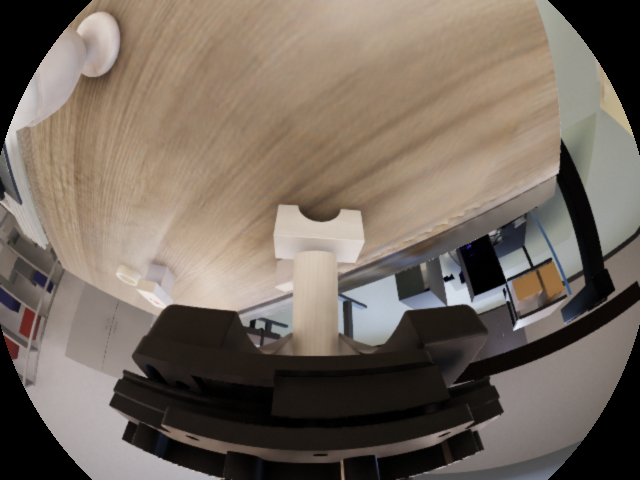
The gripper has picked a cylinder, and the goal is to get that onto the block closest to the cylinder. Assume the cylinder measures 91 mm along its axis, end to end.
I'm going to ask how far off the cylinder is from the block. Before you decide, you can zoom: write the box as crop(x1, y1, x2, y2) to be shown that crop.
crop(240, 210, 420, 390)
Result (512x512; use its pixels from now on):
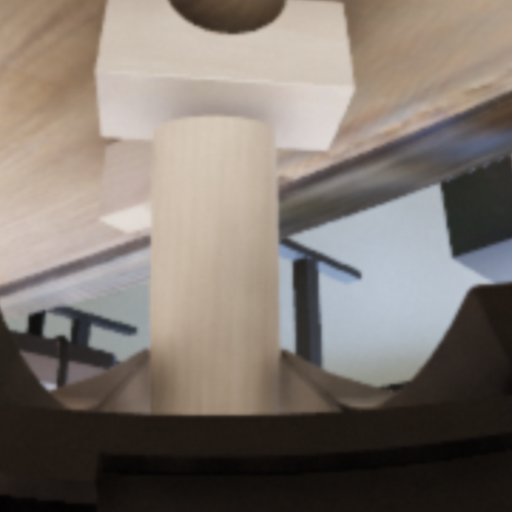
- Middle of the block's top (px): (221, 115)
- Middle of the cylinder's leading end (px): (214, 133)
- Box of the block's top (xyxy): [93, 71, 357, 152]
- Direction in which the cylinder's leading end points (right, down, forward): [0.00, -0.94, 0.34]
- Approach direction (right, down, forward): [0.01, -0.81, 0.59]
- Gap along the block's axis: 5.2 mm
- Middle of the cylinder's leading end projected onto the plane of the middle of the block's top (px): (214, 115)

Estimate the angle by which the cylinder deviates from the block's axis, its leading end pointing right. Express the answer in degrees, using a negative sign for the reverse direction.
-1.0

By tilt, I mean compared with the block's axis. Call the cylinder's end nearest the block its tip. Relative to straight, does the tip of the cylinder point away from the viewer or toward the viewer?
toward
